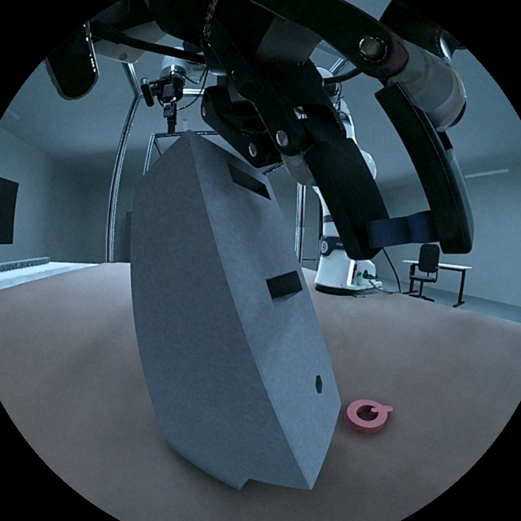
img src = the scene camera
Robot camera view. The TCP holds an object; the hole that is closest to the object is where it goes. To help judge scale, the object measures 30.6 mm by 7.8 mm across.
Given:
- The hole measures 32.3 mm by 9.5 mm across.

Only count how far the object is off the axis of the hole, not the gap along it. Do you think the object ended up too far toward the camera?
Yes

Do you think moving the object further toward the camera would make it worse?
Yes

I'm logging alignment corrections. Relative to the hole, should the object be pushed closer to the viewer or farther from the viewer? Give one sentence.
It should be pushed farther from the viewer.

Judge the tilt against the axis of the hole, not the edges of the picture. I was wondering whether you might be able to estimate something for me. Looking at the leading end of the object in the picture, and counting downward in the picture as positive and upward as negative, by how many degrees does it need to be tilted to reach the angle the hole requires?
+12°

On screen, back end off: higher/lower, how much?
Lower, 12°

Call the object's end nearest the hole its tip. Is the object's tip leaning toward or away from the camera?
It's leaning toward the camera.

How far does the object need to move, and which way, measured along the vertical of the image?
7 mm toward the bottom
